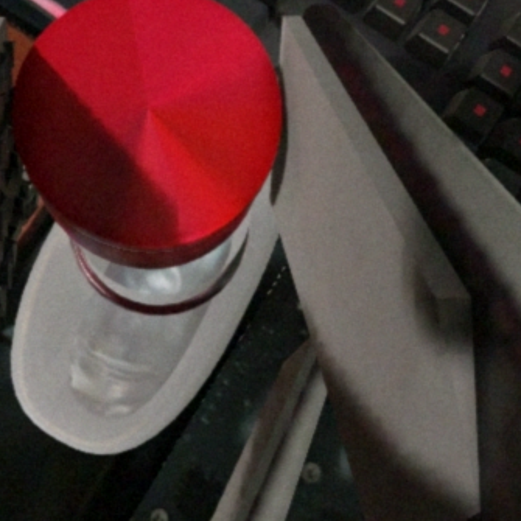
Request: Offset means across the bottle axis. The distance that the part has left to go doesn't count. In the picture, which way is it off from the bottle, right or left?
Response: left
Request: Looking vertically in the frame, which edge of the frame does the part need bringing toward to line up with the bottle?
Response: The bottom edge
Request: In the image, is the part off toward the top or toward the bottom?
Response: Top
